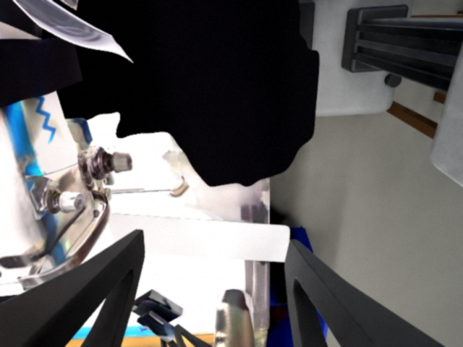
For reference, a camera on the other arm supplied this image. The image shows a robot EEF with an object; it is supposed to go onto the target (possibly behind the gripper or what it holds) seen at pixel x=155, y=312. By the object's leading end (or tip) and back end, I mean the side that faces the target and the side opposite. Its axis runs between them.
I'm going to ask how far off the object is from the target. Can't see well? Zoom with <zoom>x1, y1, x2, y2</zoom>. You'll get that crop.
<zoom>110, 237, 220, 347</zoom>
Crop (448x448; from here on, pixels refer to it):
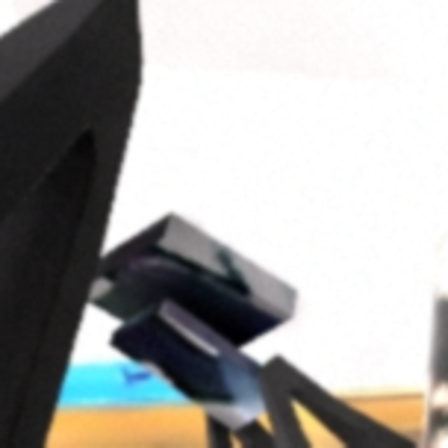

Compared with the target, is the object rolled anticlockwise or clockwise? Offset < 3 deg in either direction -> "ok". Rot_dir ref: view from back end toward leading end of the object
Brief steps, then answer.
Across its leading end, its midline runs from [138, 311] to [266, 401]
Matched to the target, that would run from [139, 310] to [264, 402]
So it's rolled about 1° anticlockwise
Final answer: ok

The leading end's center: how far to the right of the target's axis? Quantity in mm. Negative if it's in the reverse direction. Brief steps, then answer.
Leading end at [203, 357], target at [184, 307]
Gap along the axis ≈ 16.7 mm
Pushed straight on, it lands at [211, 322]
Its miss has a component of 29.7 px to the right
Scale that way ≈ 2.24 px/mm
Offset = 29.7 / 2.24 = 13.3 mm
Final answer: +13.3

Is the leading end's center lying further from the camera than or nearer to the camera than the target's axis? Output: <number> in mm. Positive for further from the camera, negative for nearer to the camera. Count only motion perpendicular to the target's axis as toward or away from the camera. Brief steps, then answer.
Leading end at [203, 357], target at [184, 307]
Gap along the axis ≈ 16.7 mm
Pushed straight on, it lands at [211, 322]
Its miss has a component of 10.2 px further from the camera
Scale that way ≈ 1.41 px/mm
Offset = 10.2 / 1.41 = 7.2 mm
Final answer: +7.2

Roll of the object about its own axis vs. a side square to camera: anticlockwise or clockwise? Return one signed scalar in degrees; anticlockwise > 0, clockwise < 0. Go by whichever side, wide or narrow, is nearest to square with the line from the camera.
-28

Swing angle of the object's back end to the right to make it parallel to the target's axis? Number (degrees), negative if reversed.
+5

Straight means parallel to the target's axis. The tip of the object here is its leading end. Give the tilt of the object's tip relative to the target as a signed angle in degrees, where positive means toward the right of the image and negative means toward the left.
+5°
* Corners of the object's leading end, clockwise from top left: [114, 328], [162, 292], [290, 384], [241, 417]
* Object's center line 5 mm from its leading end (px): [200, 367]
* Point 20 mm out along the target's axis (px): [173, 349]
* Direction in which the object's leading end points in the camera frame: [0.06, -0.41, 0.91]
